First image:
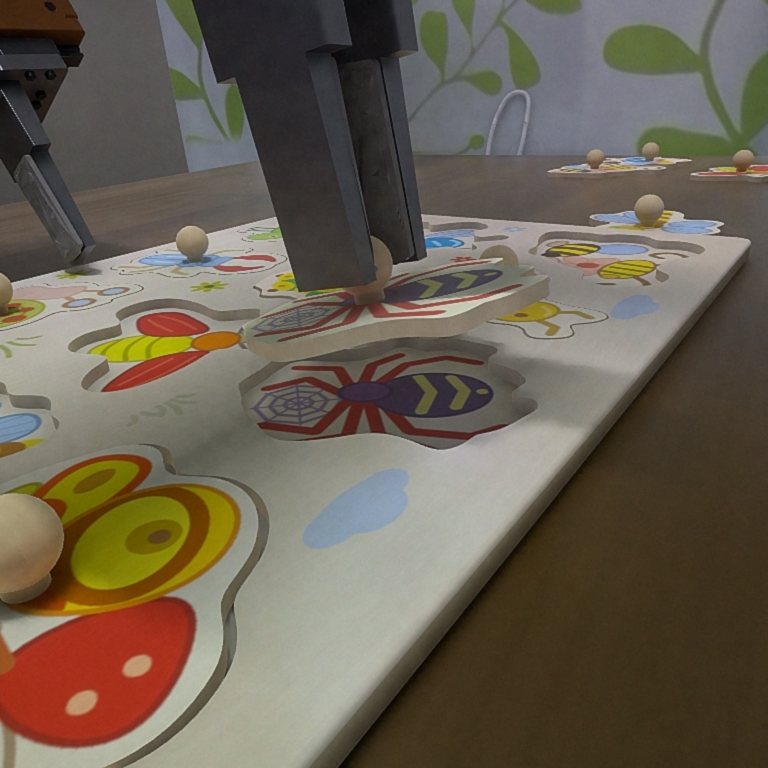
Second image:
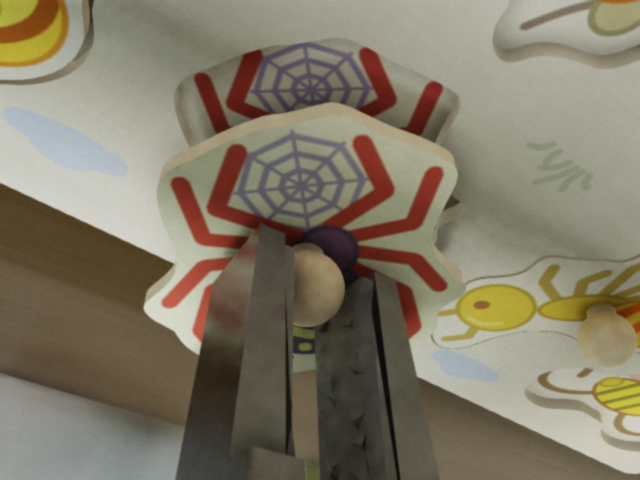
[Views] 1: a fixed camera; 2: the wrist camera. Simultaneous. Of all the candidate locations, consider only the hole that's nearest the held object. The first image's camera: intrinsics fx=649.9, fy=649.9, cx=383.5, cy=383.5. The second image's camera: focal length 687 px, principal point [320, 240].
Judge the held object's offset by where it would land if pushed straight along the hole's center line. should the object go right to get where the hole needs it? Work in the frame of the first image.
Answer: no

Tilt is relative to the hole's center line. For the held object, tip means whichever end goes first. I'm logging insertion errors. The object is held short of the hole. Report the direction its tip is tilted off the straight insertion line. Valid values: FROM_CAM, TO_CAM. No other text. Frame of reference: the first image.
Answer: TO_CAM

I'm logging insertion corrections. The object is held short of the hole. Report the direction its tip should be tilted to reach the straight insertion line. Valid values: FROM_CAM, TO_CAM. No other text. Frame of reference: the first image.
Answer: FROM_CAM

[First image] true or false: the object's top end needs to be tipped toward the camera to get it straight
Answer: true

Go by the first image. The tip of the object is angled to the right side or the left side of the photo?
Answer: It is angled to the right side.
